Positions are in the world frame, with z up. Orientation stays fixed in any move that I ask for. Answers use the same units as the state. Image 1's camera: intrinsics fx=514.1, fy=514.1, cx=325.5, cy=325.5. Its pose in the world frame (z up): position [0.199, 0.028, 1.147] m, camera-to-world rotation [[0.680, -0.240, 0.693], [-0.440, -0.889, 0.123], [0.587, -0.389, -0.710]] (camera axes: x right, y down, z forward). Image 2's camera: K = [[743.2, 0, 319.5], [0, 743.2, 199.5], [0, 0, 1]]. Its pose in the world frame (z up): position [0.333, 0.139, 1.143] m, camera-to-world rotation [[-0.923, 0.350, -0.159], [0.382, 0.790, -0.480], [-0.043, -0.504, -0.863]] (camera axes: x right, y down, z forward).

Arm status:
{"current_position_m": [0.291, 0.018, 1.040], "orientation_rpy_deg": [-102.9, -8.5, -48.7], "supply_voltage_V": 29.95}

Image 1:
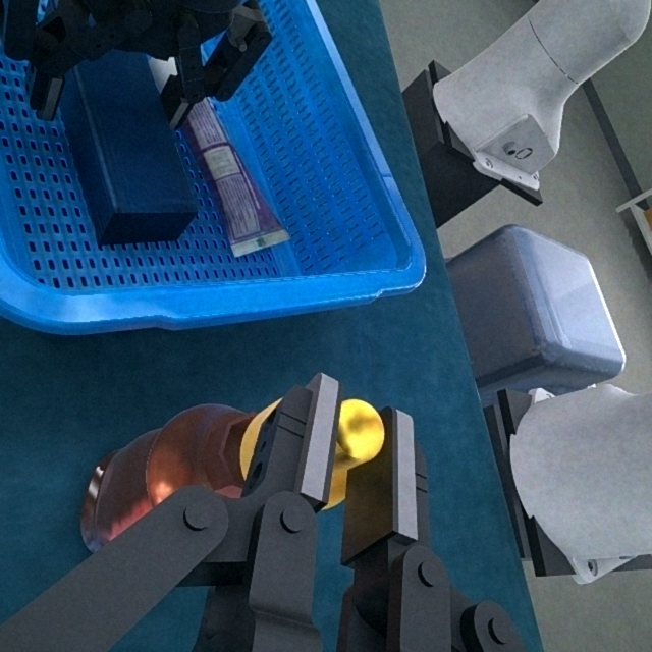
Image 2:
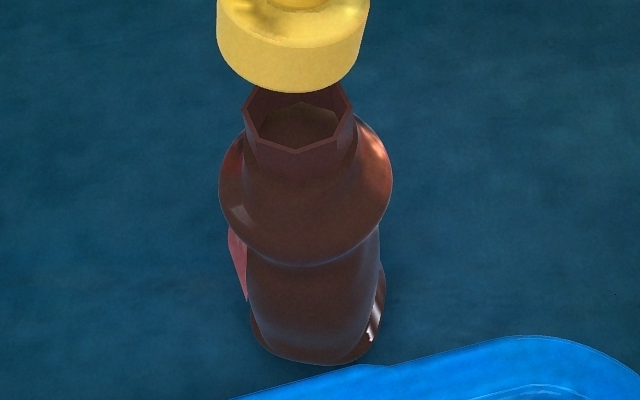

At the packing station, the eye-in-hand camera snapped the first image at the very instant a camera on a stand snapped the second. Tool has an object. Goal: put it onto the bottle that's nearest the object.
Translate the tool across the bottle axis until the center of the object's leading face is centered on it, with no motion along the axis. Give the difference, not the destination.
[0.001, 0.006, 0.000]
